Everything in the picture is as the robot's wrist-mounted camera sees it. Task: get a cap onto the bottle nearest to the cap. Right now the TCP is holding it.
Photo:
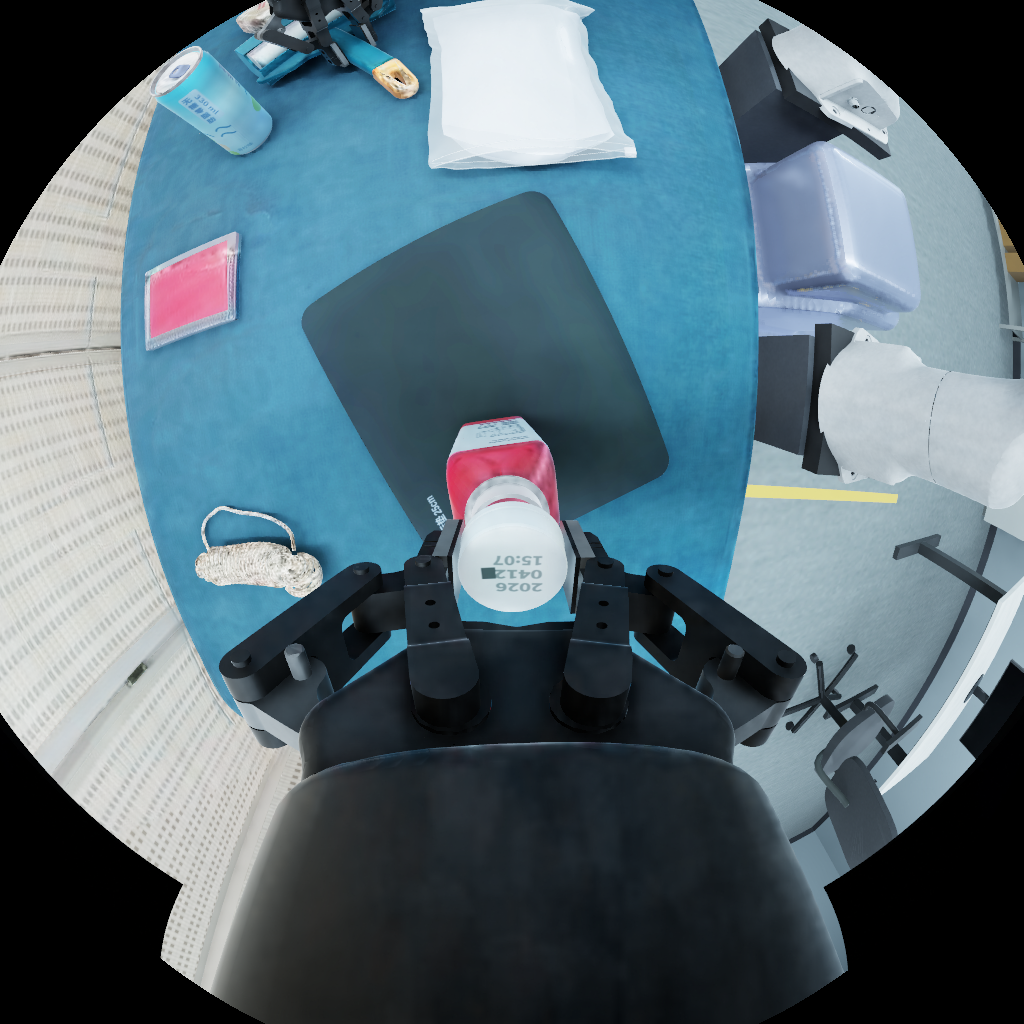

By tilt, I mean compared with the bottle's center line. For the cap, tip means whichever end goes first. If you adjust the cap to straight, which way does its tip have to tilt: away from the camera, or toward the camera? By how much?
Away from the camera, 8 degrees
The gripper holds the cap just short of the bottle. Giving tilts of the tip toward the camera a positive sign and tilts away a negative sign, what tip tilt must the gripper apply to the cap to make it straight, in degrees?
-8°
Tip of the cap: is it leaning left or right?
Right.
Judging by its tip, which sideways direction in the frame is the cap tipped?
Right
